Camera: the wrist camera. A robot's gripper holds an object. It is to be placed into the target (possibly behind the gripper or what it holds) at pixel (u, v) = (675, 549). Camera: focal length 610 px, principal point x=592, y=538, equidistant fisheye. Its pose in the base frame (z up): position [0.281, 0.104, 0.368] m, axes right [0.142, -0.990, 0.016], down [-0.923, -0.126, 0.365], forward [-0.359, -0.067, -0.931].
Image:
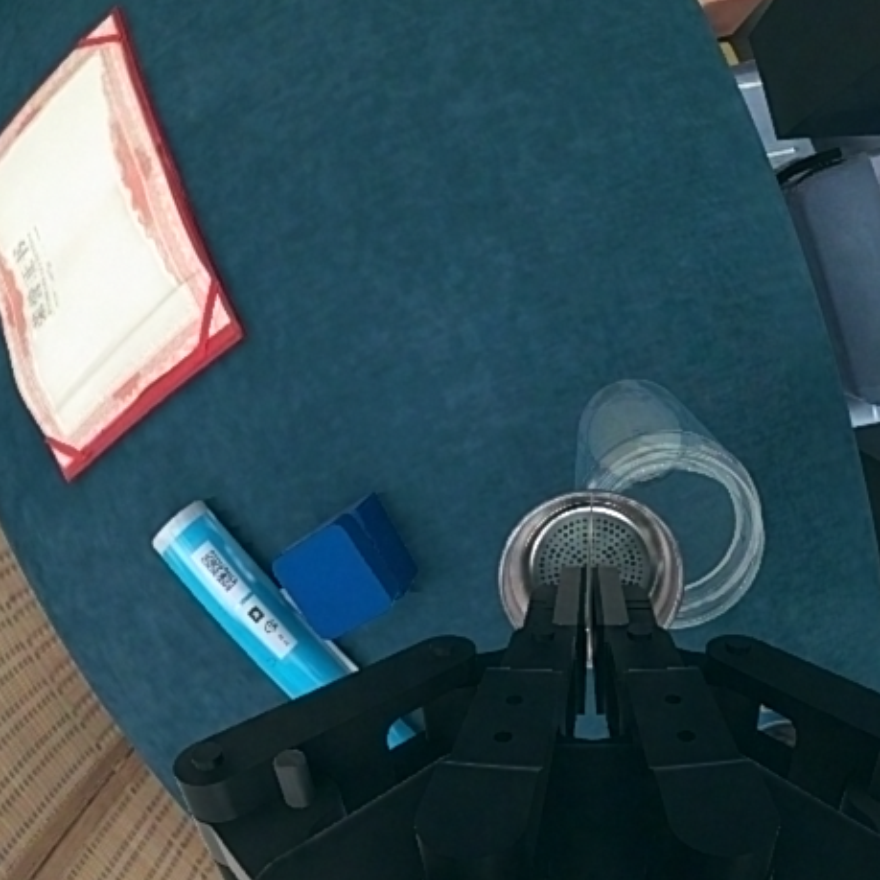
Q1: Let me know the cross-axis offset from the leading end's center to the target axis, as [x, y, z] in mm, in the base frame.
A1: [4.6, -26.8, 0.0]
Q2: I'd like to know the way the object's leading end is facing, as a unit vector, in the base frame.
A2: [-0.15, -0.02, -0.99]
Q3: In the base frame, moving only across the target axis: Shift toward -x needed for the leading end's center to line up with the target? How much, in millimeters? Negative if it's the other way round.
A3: -4.6
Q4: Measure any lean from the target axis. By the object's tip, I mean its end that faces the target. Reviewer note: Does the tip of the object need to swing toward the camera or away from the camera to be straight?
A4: The tip needs to swing 8° toward the camera.
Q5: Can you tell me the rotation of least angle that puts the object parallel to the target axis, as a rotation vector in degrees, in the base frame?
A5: [1, -8, 0]
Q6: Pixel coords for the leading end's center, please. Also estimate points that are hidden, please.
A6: x=591, y=568
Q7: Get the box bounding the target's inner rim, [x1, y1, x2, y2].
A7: [594, 470, 754, 621]
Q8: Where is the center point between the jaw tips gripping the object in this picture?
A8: x=589, y=611
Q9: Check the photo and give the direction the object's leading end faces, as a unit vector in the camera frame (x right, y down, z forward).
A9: [-0.02, -0.22, 0.97]
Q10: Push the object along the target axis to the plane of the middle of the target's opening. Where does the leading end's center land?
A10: x=590, y=552
